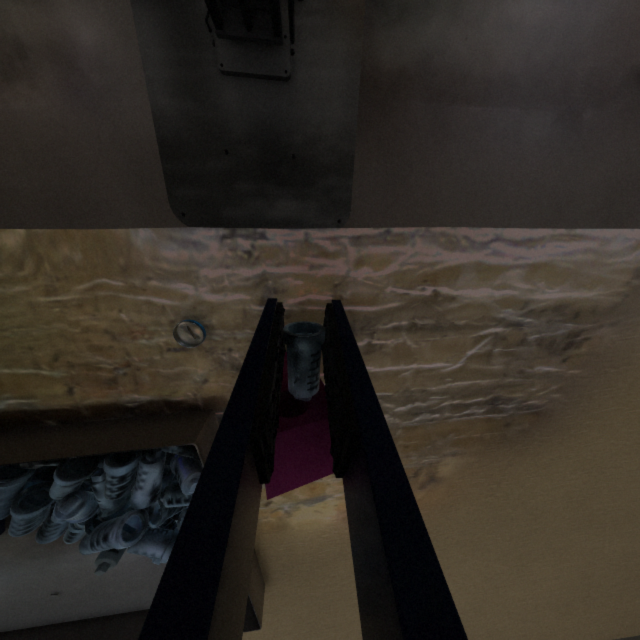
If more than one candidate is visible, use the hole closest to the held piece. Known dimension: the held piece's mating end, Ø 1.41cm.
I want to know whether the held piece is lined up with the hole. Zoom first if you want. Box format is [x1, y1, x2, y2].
[230, 300, 390, 460]
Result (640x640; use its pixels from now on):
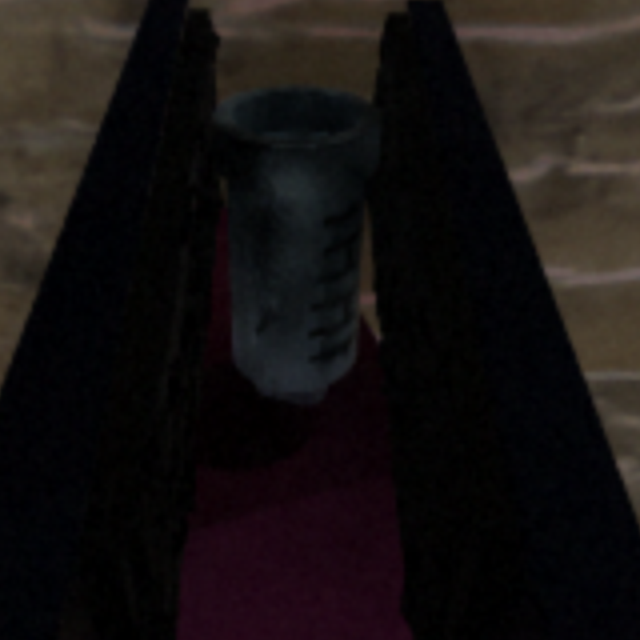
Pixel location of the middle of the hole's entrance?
[243, 409]
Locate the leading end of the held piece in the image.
[295, 385]
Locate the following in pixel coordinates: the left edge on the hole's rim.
[164, 415]
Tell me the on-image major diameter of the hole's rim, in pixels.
159 px
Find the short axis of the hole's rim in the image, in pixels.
110 px
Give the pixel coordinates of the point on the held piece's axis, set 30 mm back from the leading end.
[296, 143]
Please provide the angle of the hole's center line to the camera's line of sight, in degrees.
49°
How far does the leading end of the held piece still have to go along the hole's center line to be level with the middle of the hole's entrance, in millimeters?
1 mm
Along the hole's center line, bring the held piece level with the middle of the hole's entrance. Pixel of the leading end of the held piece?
[295, 395]
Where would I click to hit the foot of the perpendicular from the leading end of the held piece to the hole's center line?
[243, 398]
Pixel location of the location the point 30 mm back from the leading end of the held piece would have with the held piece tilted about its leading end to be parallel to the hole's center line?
[293, 143]
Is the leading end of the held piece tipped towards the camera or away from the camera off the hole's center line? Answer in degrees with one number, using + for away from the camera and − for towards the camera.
0
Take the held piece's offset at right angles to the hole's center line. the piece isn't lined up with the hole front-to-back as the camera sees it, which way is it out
back, away from the camera
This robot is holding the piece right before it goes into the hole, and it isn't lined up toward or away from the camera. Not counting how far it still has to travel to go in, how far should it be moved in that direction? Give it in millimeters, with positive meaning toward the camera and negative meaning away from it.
+2 mm
